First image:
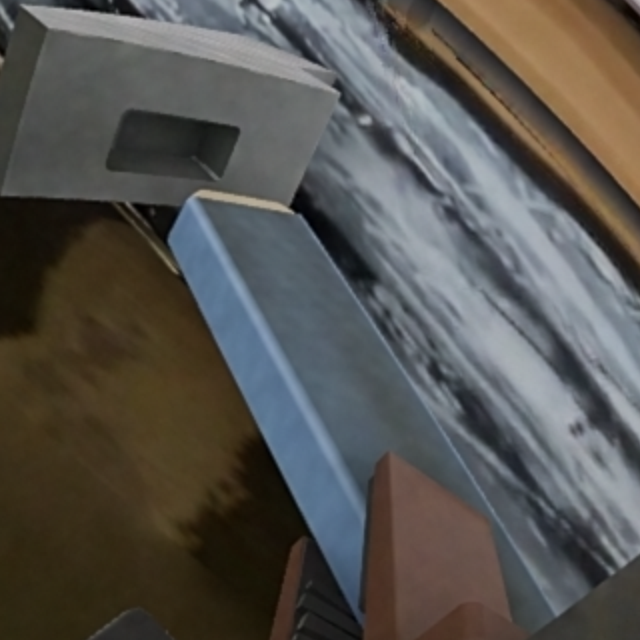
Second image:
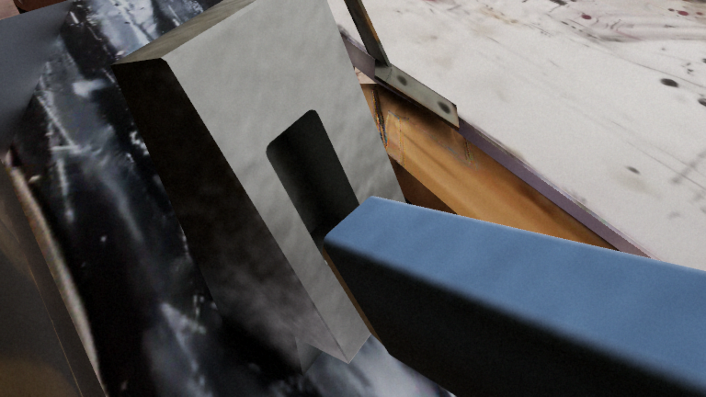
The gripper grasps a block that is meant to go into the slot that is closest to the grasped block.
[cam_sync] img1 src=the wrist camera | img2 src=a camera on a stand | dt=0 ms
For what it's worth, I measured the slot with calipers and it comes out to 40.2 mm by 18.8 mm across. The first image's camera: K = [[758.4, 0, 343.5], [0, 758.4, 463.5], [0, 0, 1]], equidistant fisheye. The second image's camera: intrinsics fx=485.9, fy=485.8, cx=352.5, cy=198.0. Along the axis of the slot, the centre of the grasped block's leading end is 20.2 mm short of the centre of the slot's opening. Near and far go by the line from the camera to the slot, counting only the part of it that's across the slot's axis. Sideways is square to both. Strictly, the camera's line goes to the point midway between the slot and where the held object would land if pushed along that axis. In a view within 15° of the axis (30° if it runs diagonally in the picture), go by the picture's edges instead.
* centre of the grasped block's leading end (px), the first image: [230, 218]
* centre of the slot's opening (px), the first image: [175, 147]
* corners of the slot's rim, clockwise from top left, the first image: [124, 107], [243, 127], [220, 182], [103, 170]
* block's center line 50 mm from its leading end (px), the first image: [303, 342]
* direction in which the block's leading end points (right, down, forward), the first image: [-0.44, -0.79, 0.43]
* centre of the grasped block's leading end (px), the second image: [370, 273]
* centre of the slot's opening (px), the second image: [322, 191]
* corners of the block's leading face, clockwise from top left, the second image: [316, 245], [365, 201], [416, 298], [375, 341]
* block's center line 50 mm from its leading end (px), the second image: [570, 361]
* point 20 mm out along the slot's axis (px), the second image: [380, 201]
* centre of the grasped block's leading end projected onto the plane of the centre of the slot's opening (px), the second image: [313, 255]
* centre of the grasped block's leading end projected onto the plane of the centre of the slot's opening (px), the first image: [197, 186]
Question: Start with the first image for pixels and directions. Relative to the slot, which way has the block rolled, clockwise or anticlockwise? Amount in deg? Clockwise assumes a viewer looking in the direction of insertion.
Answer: clockwise, 0.1°
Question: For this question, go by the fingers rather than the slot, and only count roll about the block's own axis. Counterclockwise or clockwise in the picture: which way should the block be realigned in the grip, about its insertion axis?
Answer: clockwise
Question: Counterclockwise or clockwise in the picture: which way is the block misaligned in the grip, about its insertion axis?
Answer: counterclockwise
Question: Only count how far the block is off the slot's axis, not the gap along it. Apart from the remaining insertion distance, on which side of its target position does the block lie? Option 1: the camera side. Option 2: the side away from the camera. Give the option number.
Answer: 2
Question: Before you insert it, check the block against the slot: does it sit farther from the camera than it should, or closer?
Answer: Farther
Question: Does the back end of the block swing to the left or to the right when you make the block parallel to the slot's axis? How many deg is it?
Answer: right, 10.7°
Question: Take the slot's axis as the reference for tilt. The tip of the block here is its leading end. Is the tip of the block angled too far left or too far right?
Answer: Too far right
